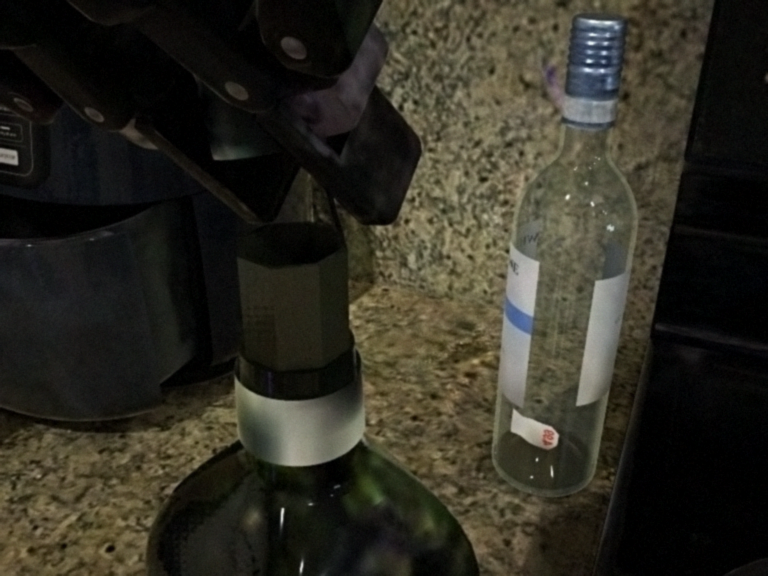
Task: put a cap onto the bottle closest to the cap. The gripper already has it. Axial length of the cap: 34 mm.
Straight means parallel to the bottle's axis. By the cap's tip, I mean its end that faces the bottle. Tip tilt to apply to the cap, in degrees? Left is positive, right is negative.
+9.6°
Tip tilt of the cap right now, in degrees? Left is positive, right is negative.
-9.6°
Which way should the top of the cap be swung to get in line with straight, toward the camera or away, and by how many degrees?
Toward the camera, 12.1°
